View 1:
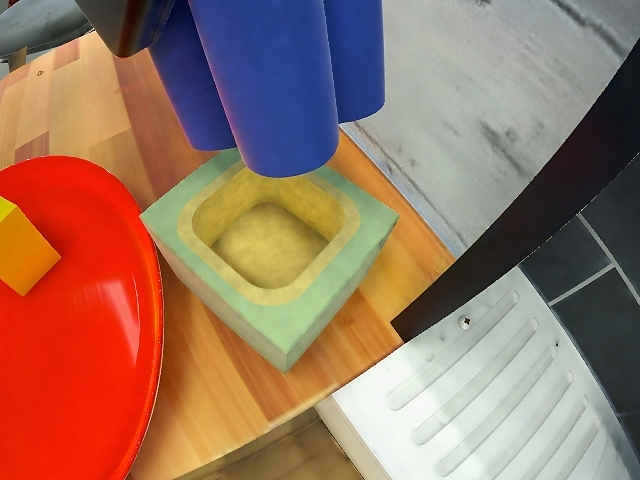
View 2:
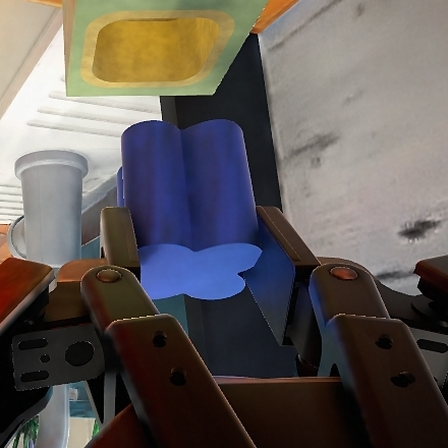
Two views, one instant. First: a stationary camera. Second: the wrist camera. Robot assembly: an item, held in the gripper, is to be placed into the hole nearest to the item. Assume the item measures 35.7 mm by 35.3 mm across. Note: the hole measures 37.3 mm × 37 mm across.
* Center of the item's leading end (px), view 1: [284, 113]
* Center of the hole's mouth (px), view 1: [268, 216]
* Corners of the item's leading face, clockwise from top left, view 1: [174, 142], [276, 70], [397, 93], [299, 192]
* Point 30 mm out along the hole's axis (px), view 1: [266, 139]
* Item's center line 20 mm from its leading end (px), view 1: [264, 25]
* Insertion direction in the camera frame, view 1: [-0.11, 0.50, 0.86]
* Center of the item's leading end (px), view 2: [176, 157]
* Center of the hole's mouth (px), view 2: [152, 53]
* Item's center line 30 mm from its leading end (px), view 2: [185, 244]
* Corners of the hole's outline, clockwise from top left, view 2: [100, 18], [228, 17], [195, 81], [89, 82]
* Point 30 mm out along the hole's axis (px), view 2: [159, 141]
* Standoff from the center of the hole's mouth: 35.0 mm
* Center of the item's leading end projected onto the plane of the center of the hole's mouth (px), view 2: [167, 54]
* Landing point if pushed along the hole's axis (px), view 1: [281, 207]
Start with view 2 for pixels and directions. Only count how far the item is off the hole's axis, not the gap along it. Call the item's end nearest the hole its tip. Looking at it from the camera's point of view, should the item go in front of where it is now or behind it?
front
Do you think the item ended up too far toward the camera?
No
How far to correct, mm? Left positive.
4.6 mm
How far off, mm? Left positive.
-4.6 mm
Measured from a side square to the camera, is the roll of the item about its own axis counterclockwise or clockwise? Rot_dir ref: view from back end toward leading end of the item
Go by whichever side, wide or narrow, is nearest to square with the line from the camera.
Clockwise
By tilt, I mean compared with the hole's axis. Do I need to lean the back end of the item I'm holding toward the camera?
No.
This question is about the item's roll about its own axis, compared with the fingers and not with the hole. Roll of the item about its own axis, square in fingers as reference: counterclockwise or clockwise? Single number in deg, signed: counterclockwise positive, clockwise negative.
-1
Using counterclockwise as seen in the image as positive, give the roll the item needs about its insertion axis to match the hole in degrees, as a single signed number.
-3
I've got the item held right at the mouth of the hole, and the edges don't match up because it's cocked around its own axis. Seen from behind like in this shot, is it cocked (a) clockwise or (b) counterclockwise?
b
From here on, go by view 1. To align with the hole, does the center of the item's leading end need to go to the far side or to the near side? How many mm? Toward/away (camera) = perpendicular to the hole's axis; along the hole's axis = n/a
Near side, 3.1 mm
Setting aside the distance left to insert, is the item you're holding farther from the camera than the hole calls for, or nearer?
Farther
